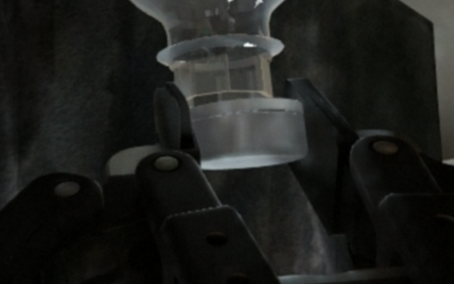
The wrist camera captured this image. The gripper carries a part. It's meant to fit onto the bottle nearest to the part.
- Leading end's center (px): (240, 110)
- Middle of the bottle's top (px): (225, 100)
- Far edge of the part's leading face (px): (240, 120)
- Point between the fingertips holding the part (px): (231, 118)
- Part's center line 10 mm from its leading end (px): (245, 153)
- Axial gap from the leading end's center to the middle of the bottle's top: 3.2 mm
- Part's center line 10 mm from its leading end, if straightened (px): (245, 153)
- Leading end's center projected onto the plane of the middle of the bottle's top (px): (239, 96)
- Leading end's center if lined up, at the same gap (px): (226, 113)

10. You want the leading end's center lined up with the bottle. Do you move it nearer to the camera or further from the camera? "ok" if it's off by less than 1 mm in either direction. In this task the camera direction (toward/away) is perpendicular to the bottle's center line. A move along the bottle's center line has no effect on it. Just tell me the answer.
Further

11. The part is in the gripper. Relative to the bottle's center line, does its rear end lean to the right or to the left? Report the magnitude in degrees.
0 deg

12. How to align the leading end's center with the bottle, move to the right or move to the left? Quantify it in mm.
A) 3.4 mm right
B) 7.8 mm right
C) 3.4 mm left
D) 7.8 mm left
C
